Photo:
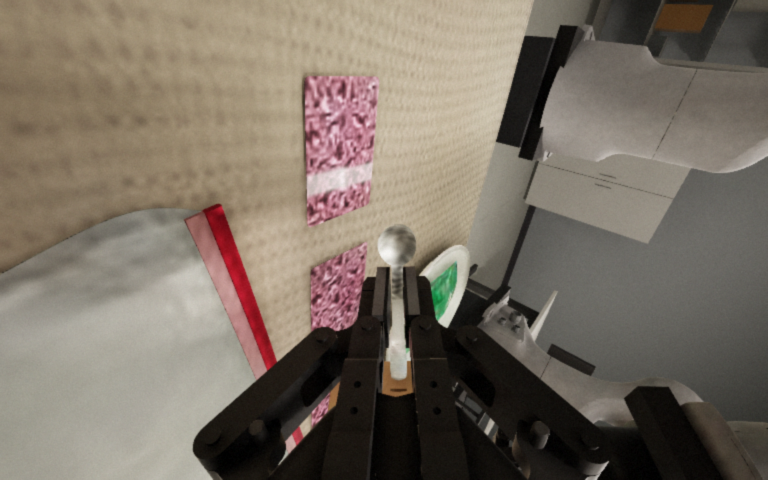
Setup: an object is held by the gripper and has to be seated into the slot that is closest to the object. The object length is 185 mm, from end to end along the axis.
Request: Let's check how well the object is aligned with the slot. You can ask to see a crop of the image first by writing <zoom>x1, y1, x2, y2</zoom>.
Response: <zoom>360, 310, 460, 410</zoom>
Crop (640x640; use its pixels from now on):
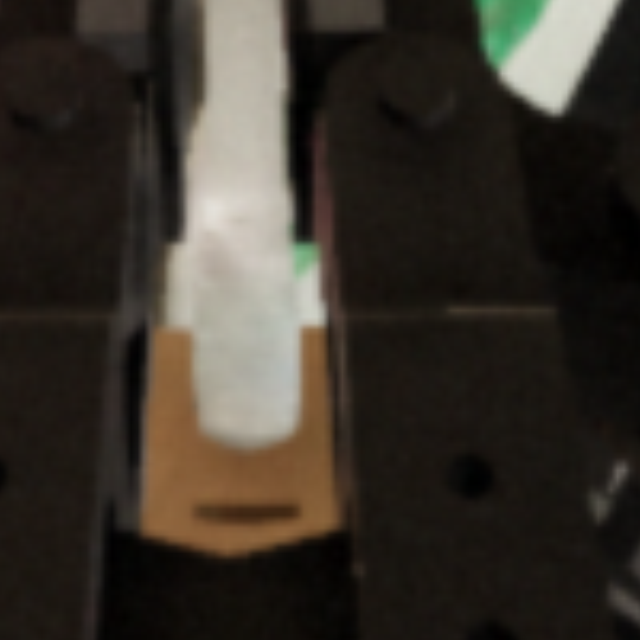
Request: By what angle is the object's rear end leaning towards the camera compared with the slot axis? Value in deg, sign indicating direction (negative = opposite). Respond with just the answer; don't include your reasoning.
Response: 7
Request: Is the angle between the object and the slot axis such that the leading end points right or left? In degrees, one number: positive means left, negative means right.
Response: 1
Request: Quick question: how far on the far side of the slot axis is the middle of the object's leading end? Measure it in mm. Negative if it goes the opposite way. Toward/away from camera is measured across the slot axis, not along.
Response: 3.7
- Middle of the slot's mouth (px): (246, 513)
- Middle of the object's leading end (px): (247, 444)
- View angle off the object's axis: 20°
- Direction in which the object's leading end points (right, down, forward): [0.04, 0.67, 0.74]
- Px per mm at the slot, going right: 7.5
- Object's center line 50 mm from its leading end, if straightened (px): (235, 236)
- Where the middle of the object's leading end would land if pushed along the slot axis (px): (250, 485)
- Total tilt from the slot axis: 7°
